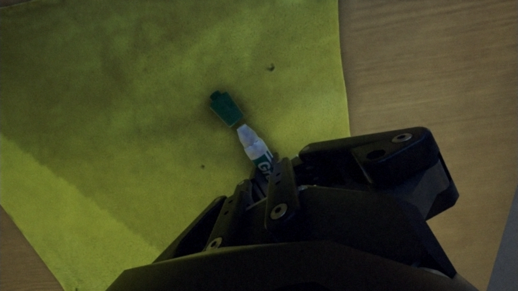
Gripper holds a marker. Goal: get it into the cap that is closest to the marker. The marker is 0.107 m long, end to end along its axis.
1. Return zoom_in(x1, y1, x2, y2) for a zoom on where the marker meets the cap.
zoom_in(200, 70, 300, 170)
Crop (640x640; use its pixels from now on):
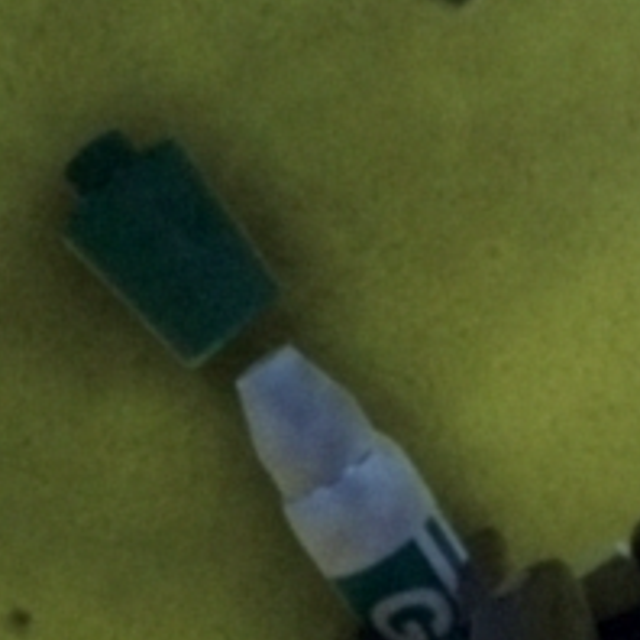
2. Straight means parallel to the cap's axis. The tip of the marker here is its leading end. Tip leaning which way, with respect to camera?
Toward the camera.
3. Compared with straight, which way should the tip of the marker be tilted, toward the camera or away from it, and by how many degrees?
Away from the camera, 4°
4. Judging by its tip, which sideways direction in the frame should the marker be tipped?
Left
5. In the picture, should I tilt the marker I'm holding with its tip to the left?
Yes
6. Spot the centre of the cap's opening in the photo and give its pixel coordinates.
(238, 330)
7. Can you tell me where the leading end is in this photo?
(261, 361)
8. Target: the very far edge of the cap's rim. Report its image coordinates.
(238, 329)
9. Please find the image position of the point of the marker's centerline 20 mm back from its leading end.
(346, 488)
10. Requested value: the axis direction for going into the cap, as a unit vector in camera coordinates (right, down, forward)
[-0.63, -0.75, -0.21]
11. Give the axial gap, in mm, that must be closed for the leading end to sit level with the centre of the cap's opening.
4.7 mm
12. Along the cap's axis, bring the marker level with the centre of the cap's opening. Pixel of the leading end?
(236, 332)
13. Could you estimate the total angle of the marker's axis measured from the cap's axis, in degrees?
7
